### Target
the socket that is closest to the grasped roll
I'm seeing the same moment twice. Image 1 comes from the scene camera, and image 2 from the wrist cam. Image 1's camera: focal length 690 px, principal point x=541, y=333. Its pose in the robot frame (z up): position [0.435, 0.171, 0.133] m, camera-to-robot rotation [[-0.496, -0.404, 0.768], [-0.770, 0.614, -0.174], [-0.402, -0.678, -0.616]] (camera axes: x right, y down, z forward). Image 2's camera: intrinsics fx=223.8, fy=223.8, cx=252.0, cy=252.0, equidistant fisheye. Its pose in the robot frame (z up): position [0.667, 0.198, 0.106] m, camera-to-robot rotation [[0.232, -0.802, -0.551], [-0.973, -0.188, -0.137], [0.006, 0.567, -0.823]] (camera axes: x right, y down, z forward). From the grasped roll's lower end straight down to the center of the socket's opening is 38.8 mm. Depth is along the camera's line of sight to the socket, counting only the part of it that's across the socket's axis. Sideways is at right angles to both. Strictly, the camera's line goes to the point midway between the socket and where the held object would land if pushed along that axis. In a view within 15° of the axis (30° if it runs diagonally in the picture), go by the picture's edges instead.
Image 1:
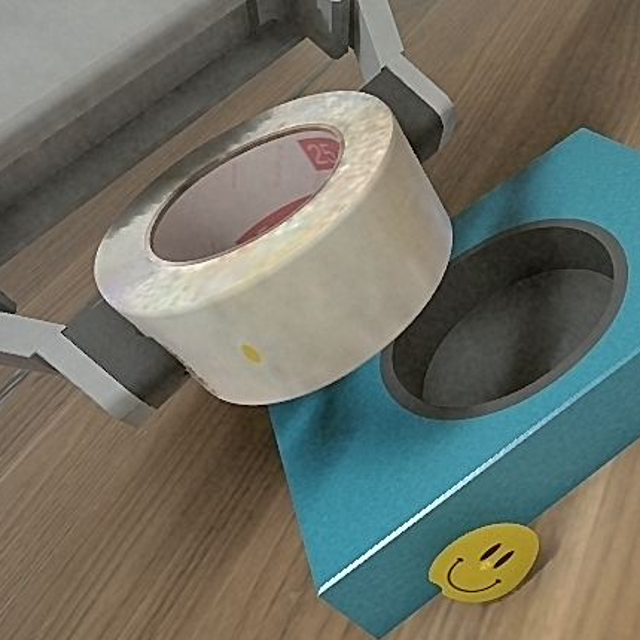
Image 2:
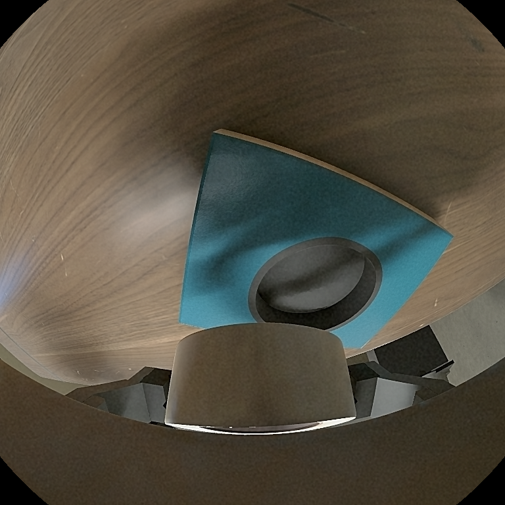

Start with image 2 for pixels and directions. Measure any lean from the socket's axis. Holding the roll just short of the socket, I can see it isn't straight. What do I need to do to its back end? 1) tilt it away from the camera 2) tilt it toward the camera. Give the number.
2

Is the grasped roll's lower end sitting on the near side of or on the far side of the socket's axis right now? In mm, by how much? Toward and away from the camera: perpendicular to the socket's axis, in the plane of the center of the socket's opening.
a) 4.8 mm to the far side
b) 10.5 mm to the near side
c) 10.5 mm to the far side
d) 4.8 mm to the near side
b

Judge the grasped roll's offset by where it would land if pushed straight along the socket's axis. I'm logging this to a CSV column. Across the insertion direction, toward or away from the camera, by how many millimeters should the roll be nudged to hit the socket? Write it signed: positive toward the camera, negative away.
-10.5
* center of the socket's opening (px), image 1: x=500, y=307
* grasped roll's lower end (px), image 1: x=323, y=284
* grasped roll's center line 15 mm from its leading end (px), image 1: x=285, y=236
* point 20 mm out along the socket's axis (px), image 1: x=466, y=253
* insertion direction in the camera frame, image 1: [0.40, 0.68, 0.62]
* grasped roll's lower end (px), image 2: x=259, y=362
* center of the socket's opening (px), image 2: x=318, y=297
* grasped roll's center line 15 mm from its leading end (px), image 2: x=260, y=397
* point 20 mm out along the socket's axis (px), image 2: x=326, y=326
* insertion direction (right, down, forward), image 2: [-0.01, -0.57, 0.82]
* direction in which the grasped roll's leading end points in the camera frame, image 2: [-0.01, -0.67, 0.75]
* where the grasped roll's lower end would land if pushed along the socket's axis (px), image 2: x=257, y=295
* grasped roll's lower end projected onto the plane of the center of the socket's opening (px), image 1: x=410, y=390

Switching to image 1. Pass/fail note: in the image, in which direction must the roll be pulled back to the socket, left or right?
Right

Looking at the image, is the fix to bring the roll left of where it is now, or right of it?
The fix is to bring it right.
